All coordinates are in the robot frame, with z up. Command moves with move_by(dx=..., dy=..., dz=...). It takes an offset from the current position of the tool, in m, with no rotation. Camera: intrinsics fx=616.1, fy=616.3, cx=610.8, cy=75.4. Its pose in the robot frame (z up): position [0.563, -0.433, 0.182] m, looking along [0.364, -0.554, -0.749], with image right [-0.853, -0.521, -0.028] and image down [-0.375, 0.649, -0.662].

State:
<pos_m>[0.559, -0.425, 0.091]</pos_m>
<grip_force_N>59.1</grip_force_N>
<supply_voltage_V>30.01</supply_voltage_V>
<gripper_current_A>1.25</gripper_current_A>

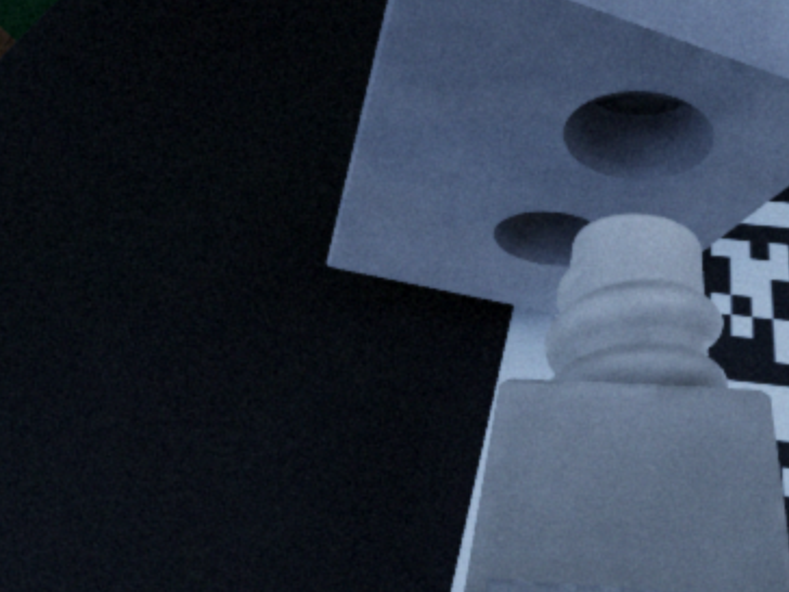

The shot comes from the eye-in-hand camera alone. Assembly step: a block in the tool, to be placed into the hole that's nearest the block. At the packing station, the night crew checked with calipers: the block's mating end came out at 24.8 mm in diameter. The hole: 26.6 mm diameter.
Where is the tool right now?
[0.559, -0.425, 0.091]
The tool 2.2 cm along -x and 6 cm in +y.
move_by(dx=-0.022, dy=0.060, dz=0.000)
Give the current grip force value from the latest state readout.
59.1 N
